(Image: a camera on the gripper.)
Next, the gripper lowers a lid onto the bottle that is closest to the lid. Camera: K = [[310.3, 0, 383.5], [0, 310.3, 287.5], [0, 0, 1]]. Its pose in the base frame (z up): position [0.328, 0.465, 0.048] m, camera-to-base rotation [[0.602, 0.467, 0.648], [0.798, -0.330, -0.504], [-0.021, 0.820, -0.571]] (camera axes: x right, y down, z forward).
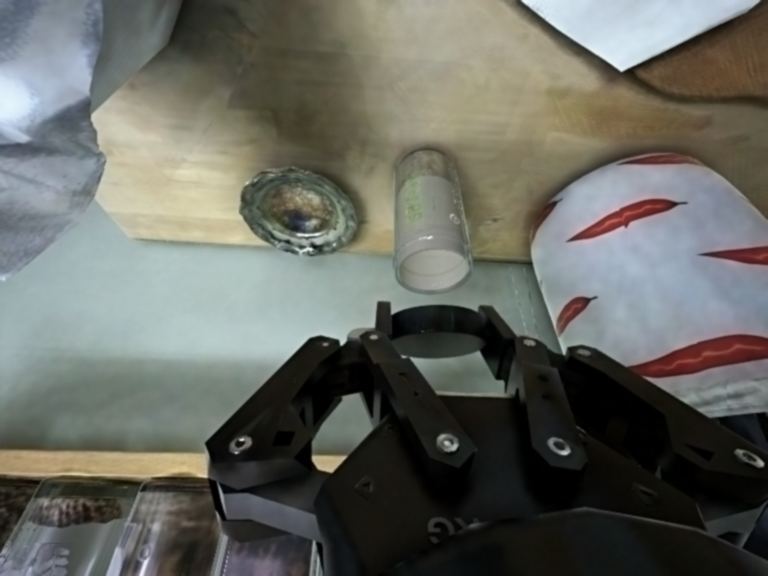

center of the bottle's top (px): (433, 273)
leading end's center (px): (433, 323)
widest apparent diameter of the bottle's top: 79 px
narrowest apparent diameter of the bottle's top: 47 px
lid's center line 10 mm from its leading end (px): (434, 341)
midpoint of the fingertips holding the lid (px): (431, 317)
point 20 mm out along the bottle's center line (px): (435, 301)
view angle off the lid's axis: 70.2°
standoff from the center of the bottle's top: 34 mm
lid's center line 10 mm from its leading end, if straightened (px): (435, 340)
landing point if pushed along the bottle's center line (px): (429, 272)

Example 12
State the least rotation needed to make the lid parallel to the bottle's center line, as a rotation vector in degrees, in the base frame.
[-5, -7, 0]

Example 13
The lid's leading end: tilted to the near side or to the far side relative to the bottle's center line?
near side

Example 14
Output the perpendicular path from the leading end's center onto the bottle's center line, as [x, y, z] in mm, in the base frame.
[1.9, 1.2, 0.0]

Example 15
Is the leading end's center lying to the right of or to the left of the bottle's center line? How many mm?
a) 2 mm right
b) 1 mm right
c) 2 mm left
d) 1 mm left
c

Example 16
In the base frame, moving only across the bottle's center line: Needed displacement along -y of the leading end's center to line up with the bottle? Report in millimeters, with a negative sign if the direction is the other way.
-1

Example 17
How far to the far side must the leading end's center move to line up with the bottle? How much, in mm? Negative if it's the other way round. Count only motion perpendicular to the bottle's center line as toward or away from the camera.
1

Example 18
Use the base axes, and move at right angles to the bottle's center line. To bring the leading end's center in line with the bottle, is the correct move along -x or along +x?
+x
